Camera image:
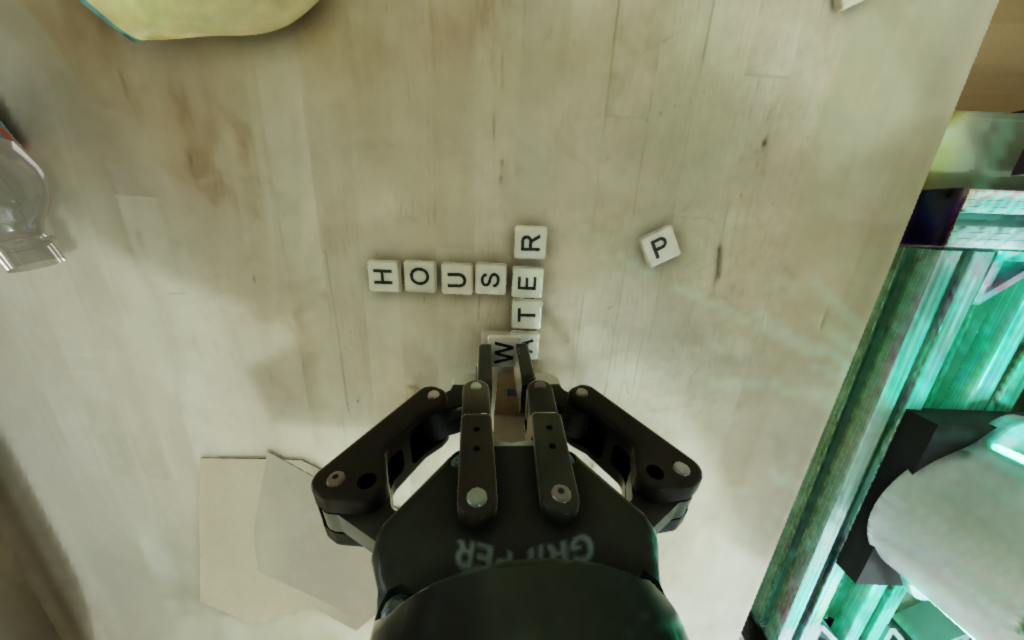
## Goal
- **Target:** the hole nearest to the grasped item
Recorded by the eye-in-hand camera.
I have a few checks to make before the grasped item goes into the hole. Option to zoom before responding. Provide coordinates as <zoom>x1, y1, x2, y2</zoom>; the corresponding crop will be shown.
<zoom>420, 280, 580, 440</zoom>
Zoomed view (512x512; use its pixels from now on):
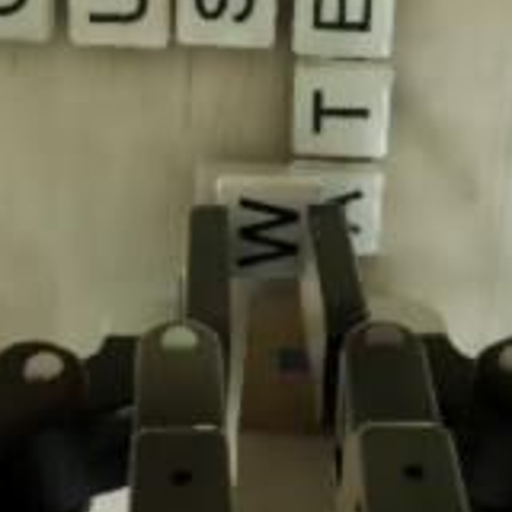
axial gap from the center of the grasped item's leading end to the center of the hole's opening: 17 mm
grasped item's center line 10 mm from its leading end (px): (268, 225)
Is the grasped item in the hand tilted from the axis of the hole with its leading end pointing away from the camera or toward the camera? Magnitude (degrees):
2° away
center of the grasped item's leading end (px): (266, 274)
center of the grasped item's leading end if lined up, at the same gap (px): (339, 281)
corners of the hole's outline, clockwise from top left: (276, 349), (392, 354), (395, 376), (275, 371)
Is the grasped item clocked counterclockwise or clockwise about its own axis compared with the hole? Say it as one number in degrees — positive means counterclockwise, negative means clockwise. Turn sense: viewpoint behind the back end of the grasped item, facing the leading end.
5
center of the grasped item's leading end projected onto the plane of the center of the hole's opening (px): (263, 354)
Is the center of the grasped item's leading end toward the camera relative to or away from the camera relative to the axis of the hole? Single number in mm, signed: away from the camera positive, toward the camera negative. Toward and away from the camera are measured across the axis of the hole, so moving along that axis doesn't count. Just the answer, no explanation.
2
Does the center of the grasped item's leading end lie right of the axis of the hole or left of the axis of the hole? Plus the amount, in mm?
14 mm left
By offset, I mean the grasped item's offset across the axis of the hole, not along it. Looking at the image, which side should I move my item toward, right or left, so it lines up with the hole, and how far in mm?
Right, 14 mm
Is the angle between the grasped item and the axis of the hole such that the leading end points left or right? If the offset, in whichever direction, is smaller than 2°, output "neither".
neither
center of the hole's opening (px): (334, 362)
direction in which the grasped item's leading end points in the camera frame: [-0.04, 0.94, 0.34]
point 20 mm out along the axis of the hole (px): (340, 267)
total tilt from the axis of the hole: 2°
